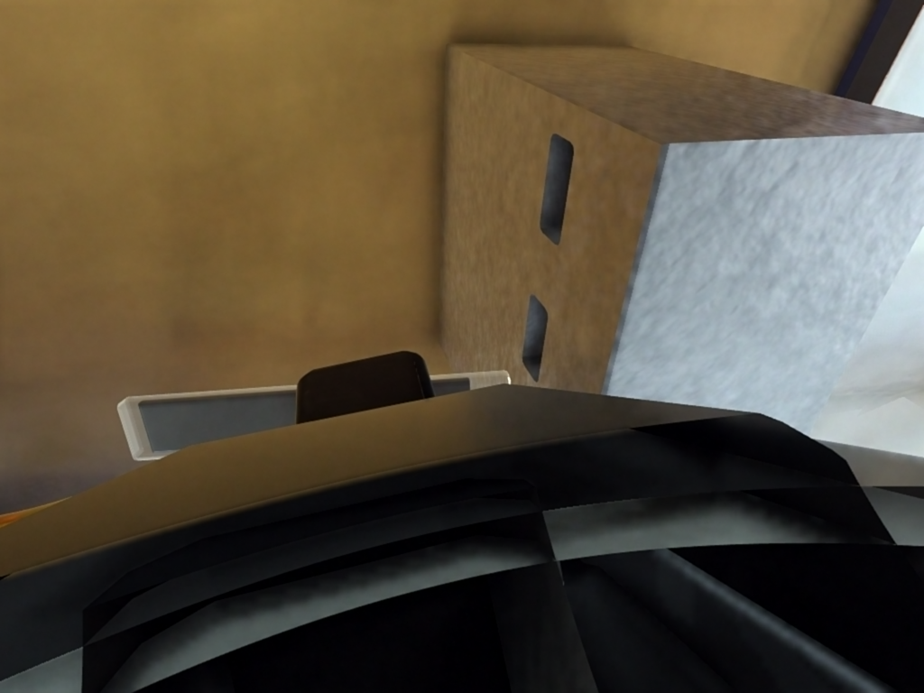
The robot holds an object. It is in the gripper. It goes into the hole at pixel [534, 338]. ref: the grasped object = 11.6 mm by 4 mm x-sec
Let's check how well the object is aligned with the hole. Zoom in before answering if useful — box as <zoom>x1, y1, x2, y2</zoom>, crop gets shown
<zoom>390, 190, 690, 490</zoom>
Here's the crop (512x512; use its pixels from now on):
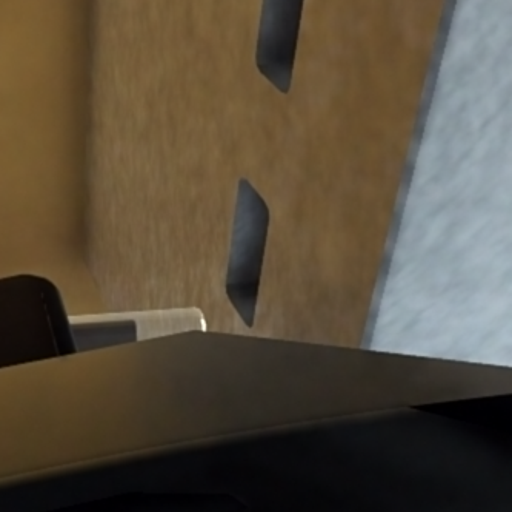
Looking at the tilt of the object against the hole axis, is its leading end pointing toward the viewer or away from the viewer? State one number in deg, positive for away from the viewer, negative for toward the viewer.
-16
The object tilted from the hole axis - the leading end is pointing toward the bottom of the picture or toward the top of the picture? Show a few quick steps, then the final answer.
Leading end at [205, 362]
10 mm back along its center line: [110, 369]
If it were straight, that would be at [114, 378]
The difference has a component of 8.7 px toward the top of the picture
At about 9.69 px/mm, that's 8.7 / 9.69 = 0.9 mm
Its tail end leans asin(0.9 / 10) = 5° that way, so its leading end points toward the bottom of the picture
=> Down
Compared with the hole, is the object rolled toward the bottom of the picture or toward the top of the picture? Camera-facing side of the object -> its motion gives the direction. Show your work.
Across its leading end, its midline runs from [203, 311] to [207, 411]
Matched to the hole, that would run from [204, 319] to [206, 402]
So it's rolled about 16° toward the top of the picture
=> Up
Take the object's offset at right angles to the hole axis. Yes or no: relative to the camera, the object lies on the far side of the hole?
Yes
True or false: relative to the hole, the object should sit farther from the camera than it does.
False
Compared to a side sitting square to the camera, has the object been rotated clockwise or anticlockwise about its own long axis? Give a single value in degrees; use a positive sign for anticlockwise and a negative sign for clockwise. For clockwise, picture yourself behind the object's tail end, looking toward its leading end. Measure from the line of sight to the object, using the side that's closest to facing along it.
-26
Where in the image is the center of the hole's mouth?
[245, 253]
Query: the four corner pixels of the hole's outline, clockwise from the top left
[240, 171], [271, 208], [251, 333], [224, 292]
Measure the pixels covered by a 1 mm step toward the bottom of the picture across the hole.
9.9
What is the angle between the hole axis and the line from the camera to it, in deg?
67°
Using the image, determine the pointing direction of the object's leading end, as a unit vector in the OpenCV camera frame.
[1.00, -0.07, -0.01]
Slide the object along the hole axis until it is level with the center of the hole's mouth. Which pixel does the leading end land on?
[240, 356]
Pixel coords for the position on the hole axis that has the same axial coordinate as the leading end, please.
[209, 259]
